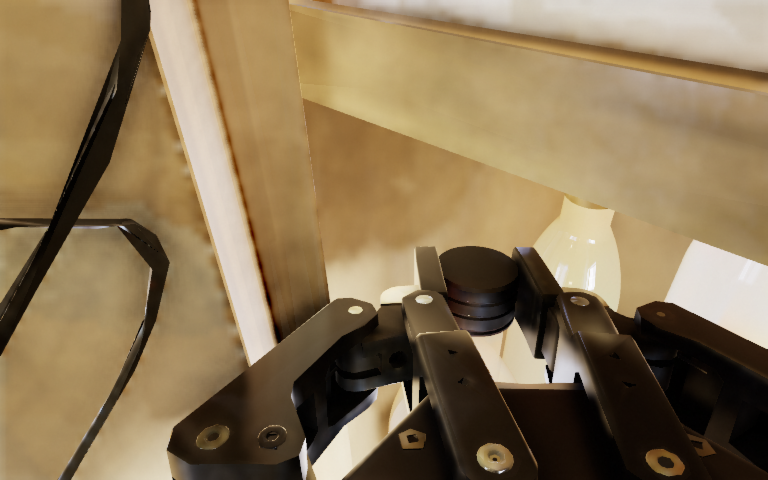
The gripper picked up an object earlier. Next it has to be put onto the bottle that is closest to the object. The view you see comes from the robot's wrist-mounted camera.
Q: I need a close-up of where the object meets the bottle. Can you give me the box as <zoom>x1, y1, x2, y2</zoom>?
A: <zoom>340, 230, 540, 430</zoom>
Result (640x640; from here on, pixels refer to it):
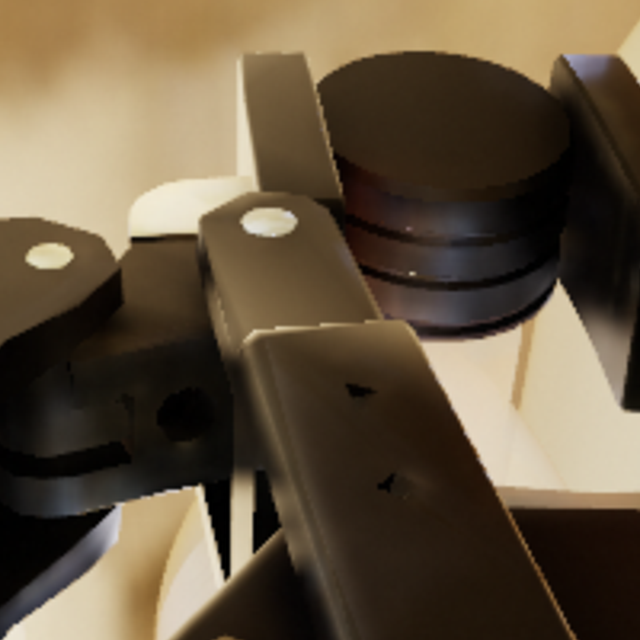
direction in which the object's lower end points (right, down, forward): [0.00, 0.88, 0.48]
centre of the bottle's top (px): (416,316)
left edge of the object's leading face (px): (291,239)

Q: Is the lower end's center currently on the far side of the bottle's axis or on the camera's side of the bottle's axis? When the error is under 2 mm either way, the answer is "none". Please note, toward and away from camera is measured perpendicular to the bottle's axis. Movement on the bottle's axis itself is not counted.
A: camera's side

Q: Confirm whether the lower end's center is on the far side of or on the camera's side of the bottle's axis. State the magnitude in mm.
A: 5.0 mm to the camera's side
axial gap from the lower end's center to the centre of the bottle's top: 15.1 mm
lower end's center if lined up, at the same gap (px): (426,226)

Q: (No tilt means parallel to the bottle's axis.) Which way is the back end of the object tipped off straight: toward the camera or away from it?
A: The back end is tipped away from the camera.

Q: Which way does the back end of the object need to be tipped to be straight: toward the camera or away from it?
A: The back end needs to be tipped toward the camera.
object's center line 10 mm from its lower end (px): (430,183)
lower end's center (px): (422,256)
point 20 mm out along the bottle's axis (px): (429,194)
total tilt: 8°
